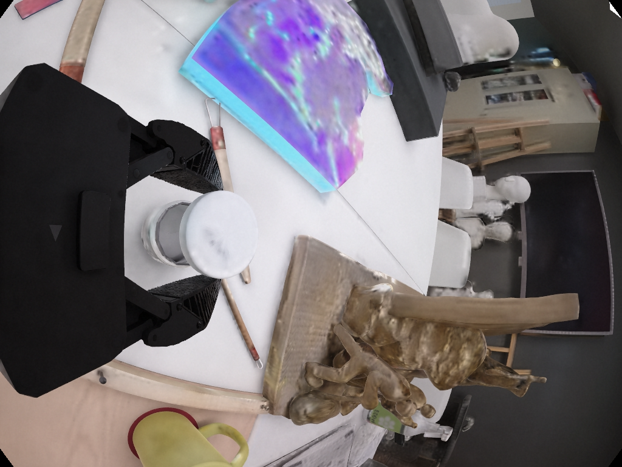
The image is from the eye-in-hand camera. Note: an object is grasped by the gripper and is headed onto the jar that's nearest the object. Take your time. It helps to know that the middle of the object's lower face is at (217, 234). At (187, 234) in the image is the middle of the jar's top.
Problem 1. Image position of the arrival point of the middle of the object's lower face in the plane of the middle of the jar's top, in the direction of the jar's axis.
(194, 234)
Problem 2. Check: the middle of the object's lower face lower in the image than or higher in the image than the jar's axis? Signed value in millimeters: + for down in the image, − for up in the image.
+0.5
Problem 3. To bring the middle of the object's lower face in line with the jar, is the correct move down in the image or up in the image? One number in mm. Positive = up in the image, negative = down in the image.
+0.5
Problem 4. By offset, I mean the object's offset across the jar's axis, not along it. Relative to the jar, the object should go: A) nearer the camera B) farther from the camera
A
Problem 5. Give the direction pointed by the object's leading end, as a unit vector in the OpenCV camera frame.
[-0.79, -0.01, 0.62]
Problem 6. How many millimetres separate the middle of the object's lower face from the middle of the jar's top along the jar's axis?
43.8 mm
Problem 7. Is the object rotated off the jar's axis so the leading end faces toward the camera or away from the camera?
Toward
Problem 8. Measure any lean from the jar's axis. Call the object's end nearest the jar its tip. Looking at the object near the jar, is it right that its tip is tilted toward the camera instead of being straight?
Yes
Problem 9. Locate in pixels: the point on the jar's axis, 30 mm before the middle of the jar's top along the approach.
(201, 233)
